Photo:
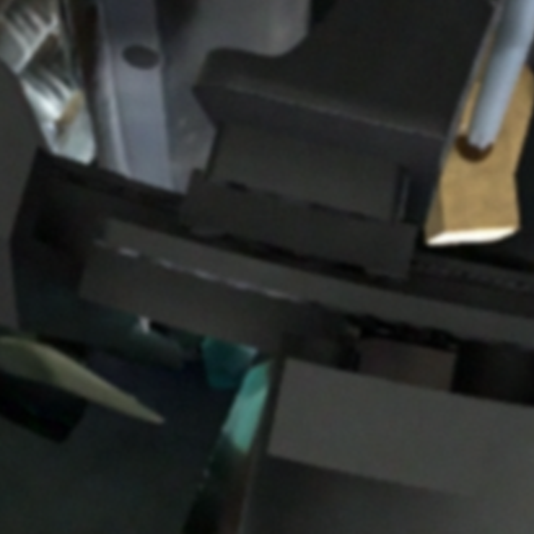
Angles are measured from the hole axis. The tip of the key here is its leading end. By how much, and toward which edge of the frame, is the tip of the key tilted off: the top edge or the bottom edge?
11° toward the bottom edge
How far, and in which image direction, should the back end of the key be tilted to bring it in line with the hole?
6° to the right
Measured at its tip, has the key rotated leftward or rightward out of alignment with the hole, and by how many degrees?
Rightward, 6°
